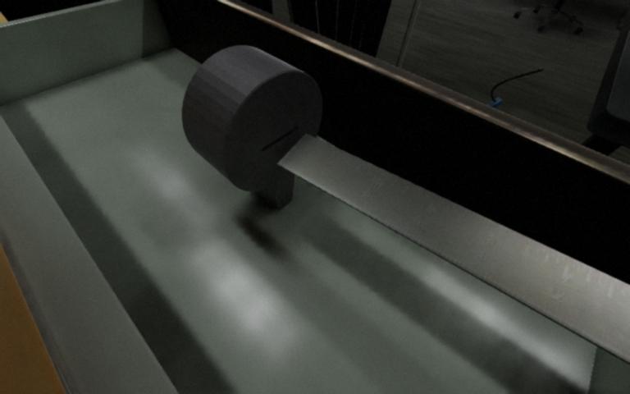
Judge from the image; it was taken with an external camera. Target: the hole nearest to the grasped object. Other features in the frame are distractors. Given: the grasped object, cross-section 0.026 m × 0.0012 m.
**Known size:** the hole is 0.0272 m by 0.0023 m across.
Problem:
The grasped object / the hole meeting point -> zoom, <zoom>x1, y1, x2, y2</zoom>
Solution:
<zoom>220, 60, 450, 290</zoom>
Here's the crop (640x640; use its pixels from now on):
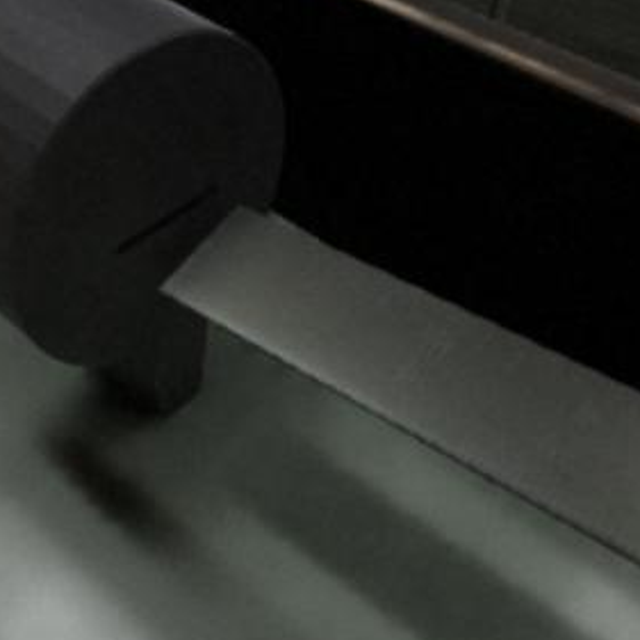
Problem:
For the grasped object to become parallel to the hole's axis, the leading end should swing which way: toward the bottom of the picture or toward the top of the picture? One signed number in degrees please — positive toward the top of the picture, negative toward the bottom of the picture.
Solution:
6.2
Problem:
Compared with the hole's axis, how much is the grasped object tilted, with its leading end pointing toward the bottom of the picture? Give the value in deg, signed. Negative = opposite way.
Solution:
6.2
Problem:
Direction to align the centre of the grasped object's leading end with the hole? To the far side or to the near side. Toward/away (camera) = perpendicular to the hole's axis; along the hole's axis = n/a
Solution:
Near side
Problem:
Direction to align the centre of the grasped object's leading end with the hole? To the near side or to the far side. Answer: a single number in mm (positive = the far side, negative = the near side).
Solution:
-1.9
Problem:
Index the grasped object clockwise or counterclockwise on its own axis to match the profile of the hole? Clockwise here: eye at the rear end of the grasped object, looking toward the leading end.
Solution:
Clockwise
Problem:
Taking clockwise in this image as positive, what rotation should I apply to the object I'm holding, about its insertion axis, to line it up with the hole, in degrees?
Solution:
+11.3°
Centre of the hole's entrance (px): [168, 219]
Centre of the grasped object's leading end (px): [200, 246]
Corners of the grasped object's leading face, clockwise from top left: [238, 203], [239, 207], [158, 292], [157, 289]
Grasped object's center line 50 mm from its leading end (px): [418, 359]
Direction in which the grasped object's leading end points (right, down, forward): [-0.79, -0.46, 0.40]
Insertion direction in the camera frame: [-0.74, -0.56, 0.38]
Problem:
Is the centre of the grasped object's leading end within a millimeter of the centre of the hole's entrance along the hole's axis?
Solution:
No
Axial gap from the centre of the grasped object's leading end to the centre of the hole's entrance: 8.7 mm
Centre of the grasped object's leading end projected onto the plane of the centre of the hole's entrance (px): [170, 226]
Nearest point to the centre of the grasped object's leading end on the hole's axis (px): [198, 239]
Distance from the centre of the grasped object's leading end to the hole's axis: 2.1 mm
